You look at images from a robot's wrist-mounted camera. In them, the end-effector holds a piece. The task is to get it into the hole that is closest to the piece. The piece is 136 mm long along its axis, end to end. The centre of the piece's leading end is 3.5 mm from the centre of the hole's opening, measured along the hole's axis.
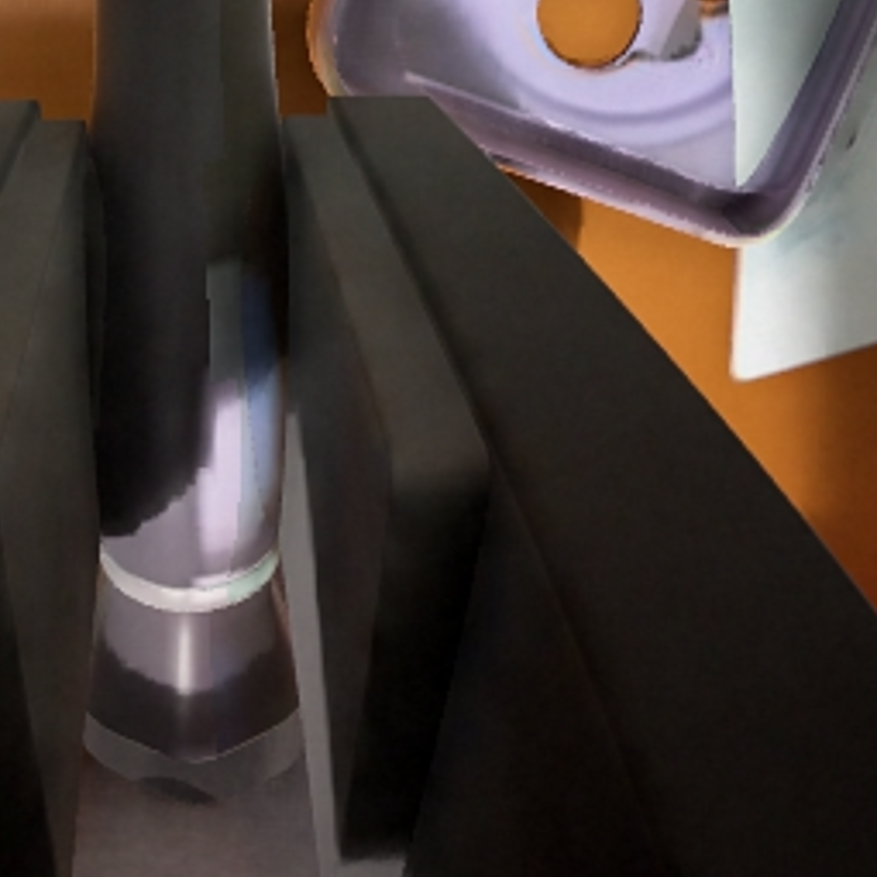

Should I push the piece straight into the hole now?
No. Swing the piece's rear end 8 degrees right, pivoting on its leading end. Shift the piece 0.5 mm away from the camera. Then push it straight in.
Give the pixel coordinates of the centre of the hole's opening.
(191, 706)
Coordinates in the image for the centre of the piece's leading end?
(191, 685)
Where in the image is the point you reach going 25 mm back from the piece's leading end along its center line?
(188, 435)
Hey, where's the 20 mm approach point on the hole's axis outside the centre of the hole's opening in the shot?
(225, 536)
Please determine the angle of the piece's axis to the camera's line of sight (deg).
41
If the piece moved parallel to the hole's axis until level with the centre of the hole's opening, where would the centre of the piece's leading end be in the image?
(186, 710)
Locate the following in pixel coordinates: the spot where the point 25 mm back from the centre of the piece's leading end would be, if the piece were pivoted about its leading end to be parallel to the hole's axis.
(236, 446)
